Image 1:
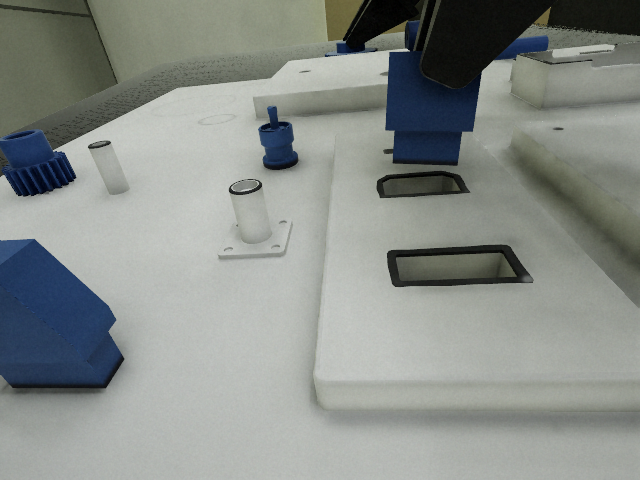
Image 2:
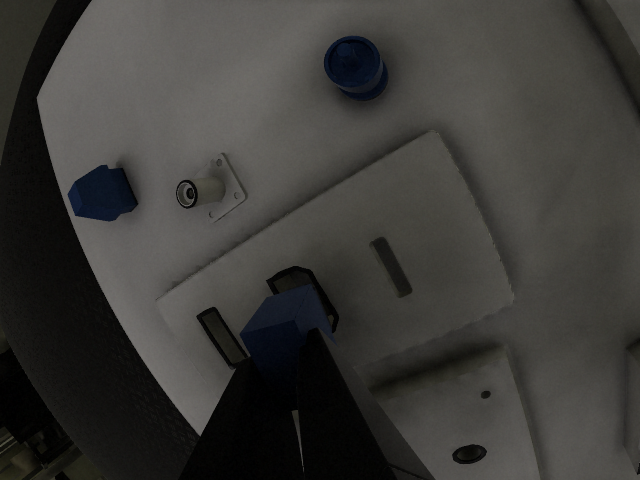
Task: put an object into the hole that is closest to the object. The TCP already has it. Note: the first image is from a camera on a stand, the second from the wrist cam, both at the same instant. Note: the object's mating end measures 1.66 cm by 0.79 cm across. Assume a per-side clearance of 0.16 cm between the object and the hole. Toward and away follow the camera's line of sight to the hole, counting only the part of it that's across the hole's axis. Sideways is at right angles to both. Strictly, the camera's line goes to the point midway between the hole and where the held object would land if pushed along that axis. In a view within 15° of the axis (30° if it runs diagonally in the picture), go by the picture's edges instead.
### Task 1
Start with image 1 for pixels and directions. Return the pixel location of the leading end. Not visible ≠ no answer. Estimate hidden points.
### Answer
[424, 161]
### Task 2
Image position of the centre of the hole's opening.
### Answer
[419, 183]
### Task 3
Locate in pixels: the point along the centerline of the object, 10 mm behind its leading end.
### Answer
[427, 123]
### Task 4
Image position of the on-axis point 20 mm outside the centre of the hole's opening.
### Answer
[423, 108]
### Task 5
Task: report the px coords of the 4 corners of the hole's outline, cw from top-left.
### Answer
[381, 177], [451, 172], [462, 190], [384, 195]
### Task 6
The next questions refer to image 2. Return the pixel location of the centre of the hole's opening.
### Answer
[304, 304]
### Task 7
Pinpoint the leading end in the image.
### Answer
[310, 312]
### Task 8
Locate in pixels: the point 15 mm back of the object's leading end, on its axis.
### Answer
[299, 341]
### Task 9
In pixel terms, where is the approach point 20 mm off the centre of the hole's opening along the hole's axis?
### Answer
[275, 339]
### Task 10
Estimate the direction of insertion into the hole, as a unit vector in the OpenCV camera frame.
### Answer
[0.30, -0.24, 0.92]
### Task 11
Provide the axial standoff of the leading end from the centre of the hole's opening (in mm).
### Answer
5.0
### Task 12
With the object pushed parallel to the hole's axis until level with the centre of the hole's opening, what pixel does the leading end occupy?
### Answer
[316, 304]
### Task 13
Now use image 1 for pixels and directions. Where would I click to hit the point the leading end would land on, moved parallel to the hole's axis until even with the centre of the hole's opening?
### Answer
[423, 178]
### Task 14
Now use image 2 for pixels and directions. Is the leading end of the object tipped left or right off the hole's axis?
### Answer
left
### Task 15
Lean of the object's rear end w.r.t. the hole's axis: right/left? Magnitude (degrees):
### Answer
7° right
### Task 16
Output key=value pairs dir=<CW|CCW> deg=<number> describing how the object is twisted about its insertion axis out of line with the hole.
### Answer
dir=CW deg=10
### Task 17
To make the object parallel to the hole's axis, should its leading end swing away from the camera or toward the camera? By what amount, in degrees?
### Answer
6° toward
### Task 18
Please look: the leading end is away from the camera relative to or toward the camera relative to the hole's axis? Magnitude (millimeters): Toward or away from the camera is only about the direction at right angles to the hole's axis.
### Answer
2.4 mm toward
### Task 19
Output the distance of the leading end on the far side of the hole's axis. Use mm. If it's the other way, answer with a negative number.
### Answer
-2.4
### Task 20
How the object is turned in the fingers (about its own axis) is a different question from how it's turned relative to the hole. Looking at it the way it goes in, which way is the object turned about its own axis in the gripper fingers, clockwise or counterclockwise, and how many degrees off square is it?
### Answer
9° clockwise
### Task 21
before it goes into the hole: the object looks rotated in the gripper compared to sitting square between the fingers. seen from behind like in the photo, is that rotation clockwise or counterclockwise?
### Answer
clockwise
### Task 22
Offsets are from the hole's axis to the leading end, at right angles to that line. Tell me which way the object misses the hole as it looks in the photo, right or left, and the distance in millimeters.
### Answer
Right, 2.8 millimeters
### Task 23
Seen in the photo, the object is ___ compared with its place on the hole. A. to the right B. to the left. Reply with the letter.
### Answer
A
